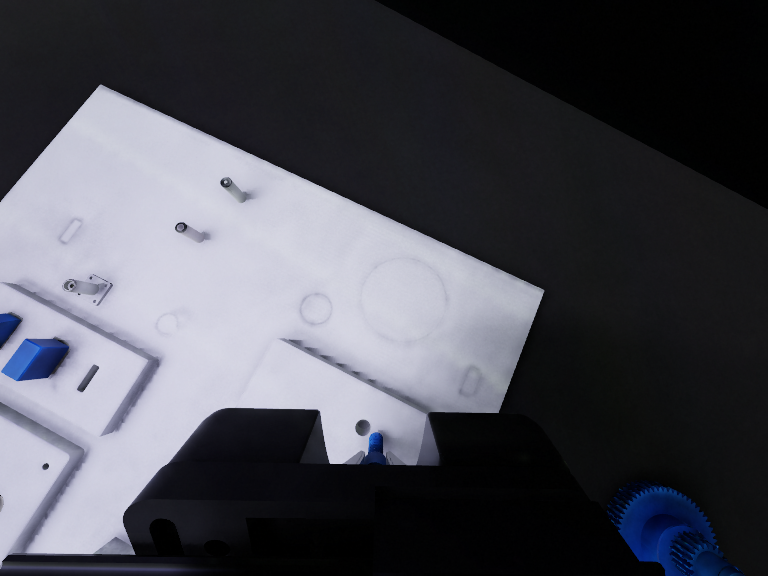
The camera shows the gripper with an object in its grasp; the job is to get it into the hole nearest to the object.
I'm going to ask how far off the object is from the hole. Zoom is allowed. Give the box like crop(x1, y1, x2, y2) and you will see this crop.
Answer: crop(320, 380, 420, 480)
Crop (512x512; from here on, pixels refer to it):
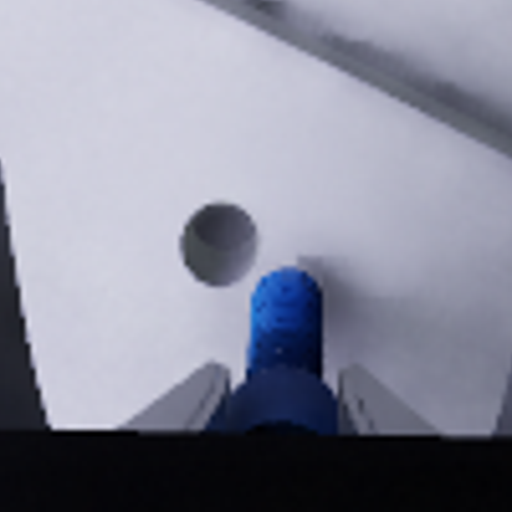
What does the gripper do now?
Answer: Swing the object's tail end 16° toward the camera, pivoting on its leading end. Shift the object 8.2 mm left and 4.0 mm toward the camera. Then push it straight in.
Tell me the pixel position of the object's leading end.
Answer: (287, 298)
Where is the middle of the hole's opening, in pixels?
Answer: (220, 244)
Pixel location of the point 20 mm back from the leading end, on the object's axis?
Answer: (281, 422)
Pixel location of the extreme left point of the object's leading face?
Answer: (251, 295)
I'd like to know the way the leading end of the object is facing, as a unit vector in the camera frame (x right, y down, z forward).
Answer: [0.00, -0.07, 1.00]
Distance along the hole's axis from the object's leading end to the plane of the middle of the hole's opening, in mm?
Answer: 3.9 mm
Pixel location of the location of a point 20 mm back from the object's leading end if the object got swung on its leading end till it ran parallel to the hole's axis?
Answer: (286, 367)
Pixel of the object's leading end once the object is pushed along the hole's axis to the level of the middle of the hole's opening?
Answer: (287, 286)
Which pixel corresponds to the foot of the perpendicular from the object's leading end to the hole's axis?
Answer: (218, 255)
